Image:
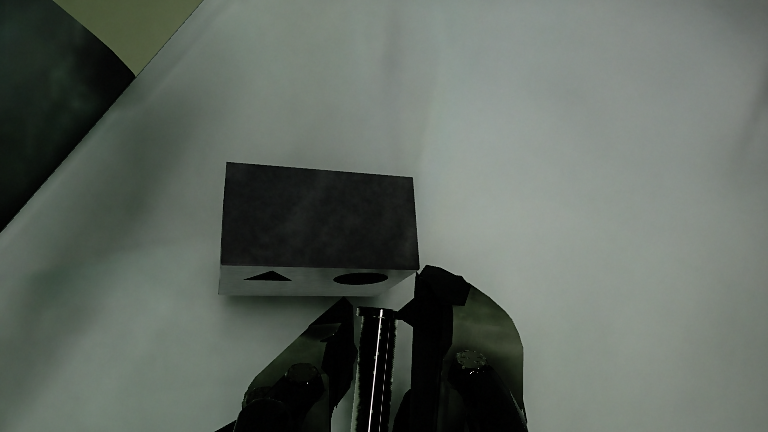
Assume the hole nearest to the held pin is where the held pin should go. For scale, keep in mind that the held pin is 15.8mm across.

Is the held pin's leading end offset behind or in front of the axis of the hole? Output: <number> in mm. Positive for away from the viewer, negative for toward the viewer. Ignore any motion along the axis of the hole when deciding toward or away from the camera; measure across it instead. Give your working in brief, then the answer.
Leading end at [381, 308], hole at [360, 278]
Gap along the axis ≈ 9.9 mm
Pushed straight in, it lands at [379, 279]
Its miss has a component of 1.3 px away from the viewer
Scale that way ≈ 0.64 px/mm
Offset = 1.3 / 0.64 = 2.0 mm
=> 2.0
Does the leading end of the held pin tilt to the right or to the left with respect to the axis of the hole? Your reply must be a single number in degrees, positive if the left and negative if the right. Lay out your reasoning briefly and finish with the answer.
Leading end at [381, 308]
30 mm back along its center line: [372, 403]
If it were straight, that would be at [385, 404]
The difference has a component of 13.6 px to the left
At about 3.16 px/mm, that's 13.6 / 3.16 = 4.3 mm
Its back end leans asin(4.3 / 30) = 8° that way, so its leading end points to the right
=> -8
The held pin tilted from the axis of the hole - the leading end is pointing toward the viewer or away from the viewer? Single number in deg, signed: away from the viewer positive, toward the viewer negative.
-8
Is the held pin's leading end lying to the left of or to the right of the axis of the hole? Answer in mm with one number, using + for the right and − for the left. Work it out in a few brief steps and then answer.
Leading end at [381, 308], hole at [360, 278]
Gap along the axis ≈ 9.9 mm
Pushed straight in, it lands at [379, 279]
Its miss has a component of 18.7 px to the right
Scale that way ≈ 2.98 px/mm
Offset = 18.7 / 2.98 = 6.3 mm
=> 6.3
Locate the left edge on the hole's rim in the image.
[333, 280]
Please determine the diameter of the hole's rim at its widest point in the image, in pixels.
55
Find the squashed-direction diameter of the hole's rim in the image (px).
12
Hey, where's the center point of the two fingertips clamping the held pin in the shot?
[380, 324]
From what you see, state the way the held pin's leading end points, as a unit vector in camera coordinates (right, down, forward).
[0.09, -0.97, 0.20]
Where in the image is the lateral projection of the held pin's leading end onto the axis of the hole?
[361, 308]
